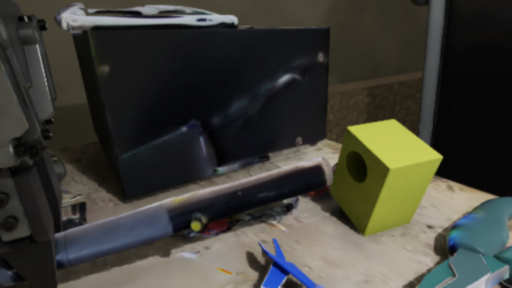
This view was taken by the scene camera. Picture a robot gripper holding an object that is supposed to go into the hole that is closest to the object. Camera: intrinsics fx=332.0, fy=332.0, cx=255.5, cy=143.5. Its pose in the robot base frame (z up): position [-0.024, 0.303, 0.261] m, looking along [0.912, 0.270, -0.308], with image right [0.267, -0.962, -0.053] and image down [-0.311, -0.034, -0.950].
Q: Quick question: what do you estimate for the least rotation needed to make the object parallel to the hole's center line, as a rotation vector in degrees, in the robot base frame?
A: [4, 3, 0]
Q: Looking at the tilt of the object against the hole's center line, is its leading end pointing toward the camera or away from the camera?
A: toward
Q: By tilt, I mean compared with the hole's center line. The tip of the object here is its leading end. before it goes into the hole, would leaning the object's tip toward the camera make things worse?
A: yes
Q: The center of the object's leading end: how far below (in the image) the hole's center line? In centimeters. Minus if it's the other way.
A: -0.15
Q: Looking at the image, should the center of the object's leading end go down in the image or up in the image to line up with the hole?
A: down
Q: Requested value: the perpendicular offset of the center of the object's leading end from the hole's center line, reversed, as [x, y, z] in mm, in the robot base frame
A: [-2.9, -2.2, 0.2]
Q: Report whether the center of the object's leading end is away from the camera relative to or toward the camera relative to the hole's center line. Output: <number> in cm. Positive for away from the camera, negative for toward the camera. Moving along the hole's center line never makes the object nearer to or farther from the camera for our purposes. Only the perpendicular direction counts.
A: +0.33
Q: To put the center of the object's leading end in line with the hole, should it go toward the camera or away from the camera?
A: toward
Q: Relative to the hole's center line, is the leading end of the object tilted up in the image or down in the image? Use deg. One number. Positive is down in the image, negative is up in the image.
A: -4
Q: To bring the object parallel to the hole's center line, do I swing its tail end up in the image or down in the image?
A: up
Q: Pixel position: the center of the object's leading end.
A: [325, 170]
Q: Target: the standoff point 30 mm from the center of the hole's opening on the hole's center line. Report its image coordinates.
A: [312, 176]
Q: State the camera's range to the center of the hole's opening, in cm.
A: 21.0 cm
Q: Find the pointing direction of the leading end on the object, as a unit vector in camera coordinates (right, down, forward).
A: [0.93, -0.23, 0.30]
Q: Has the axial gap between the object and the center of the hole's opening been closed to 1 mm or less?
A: no
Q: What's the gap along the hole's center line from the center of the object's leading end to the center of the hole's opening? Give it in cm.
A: 1.89 cm
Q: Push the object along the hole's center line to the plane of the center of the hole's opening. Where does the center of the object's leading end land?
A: [352, 165]
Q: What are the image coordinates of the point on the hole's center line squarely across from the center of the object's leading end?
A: [329, 172]
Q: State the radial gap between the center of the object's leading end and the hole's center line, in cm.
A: 0.37 cm
